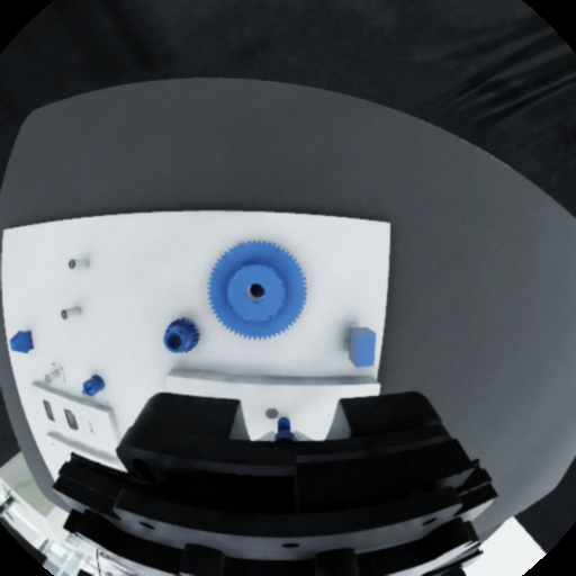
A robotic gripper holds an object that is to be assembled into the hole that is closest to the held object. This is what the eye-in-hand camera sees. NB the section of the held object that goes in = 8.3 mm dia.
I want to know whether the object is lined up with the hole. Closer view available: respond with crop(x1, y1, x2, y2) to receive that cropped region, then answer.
crop(230, 380, 350, 500)
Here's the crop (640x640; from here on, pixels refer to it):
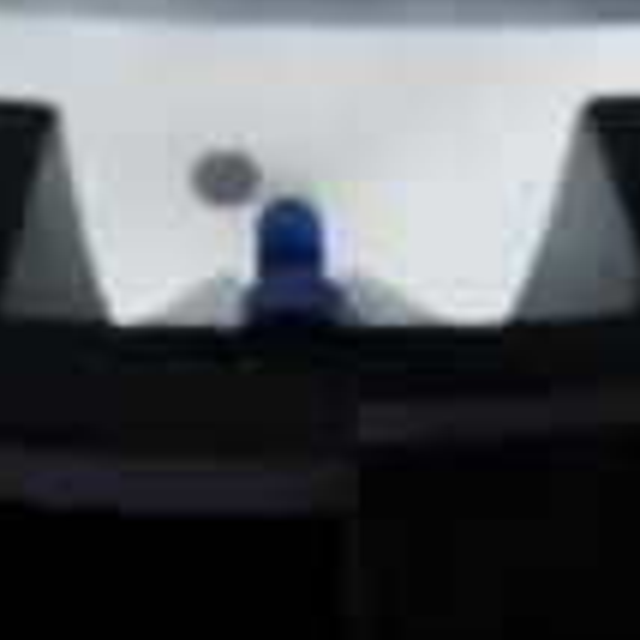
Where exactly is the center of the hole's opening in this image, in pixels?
[225, 179]
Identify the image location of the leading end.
[289, 222]
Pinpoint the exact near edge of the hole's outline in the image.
[224, 150]
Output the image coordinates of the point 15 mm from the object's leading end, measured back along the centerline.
[291, 286]
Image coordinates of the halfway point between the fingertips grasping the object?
[285, 299]
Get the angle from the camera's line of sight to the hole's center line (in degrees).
32
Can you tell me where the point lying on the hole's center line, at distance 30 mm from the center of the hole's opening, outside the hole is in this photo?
[223, 320]
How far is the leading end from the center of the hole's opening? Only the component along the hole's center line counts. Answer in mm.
2.0 mm
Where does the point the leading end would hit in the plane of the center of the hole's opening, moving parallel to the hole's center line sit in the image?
[289, 213]
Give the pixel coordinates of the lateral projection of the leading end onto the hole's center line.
[225, 187]
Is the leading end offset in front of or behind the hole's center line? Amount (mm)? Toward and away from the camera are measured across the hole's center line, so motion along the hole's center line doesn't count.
5.6 mm behind
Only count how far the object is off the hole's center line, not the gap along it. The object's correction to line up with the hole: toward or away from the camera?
Toward
